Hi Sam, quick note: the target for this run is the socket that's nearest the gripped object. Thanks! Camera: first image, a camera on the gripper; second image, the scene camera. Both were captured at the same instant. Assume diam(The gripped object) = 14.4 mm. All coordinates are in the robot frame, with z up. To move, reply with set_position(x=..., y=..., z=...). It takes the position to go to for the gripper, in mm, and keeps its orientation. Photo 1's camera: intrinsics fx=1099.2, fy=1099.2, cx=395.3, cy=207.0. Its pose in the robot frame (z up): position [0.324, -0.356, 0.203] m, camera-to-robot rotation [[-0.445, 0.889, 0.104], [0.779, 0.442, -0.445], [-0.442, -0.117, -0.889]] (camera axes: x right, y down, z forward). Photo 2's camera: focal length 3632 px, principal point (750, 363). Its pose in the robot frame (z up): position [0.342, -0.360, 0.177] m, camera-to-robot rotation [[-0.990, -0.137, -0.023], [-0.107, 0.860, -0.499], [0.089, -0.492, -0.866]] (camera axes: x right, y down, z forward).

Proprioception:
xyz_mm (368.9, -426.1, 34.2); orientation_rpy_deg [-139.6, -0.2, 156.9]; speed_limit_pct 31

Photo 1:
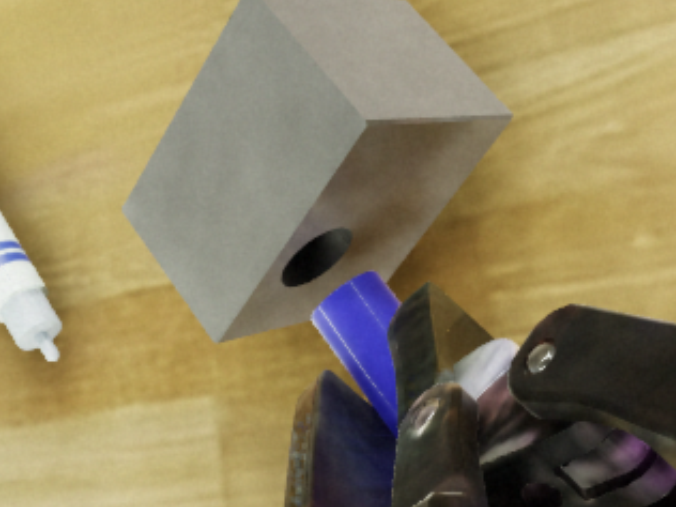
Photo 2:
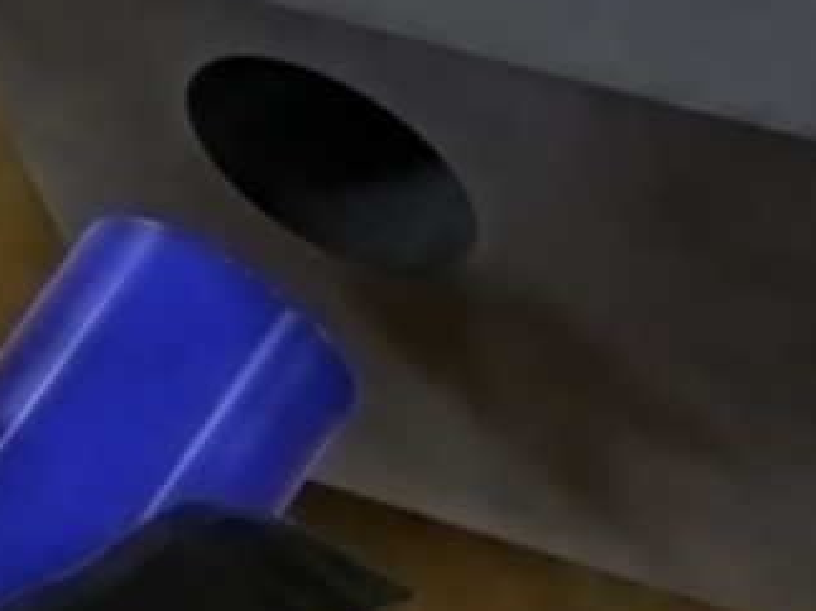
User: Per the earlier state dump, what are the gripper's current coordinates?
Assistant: (368.9, -426.1, 34.2)
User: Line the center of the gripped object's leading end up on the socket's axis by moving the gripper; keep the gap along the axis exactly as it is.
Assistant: set_position(x=367.4, y=-425.6, z=37.3)
